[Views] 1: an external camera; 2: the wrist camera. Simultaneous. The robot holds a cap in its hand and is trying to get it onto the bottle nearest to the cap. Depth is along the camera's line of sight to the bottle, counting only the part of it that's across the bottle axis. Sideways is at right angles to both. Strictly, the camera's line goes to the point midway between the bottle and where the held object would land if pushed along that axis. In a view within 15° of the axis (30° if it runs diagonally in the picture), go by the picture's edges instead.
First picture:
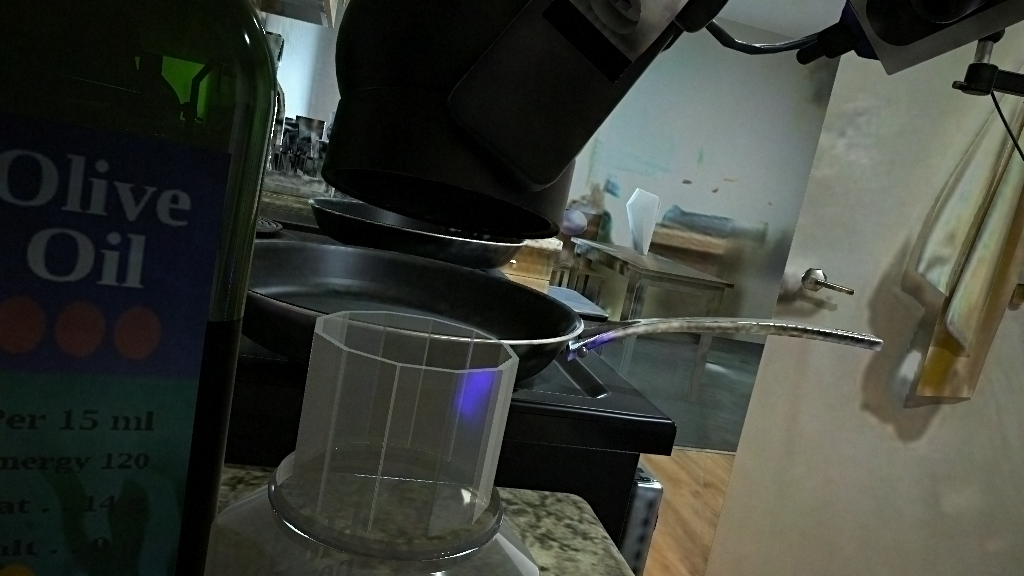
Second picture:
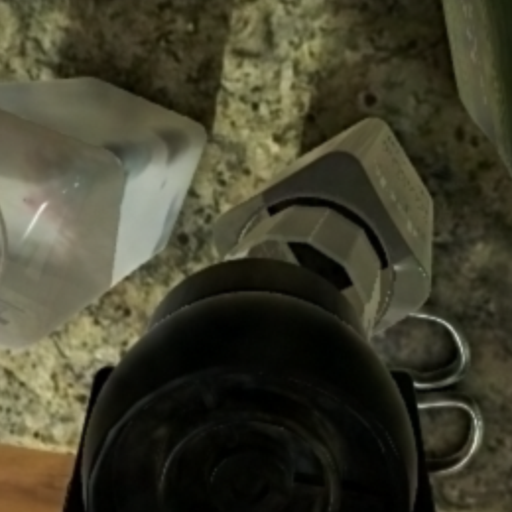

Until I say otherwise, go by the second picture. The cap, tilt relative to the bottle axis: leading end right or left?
left
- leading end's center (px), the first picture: [442, 208]
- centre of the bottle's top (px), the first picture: [418, 338]
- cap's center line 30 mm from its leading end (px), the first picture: [475, 62]
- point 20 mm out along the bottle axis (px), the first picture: [435, 241]
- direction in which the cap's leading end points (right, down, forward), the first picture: [-0.21, 0.97, -0.09]
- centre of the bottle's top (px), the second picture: [285, 316]
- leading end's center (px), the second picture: [255, 365]
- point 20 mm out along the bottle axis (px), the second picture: [265, 351]
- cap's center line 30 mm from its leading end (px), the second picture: [250, 466]
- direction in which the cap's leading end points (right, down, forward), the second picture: [0.00, -0.23, 0.97]
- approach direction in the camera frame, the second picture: [0.23, -0.15, 0.96]
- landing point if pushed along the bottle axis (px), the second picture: [284, 316]
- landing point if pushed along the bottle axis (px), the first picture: [418, 338]
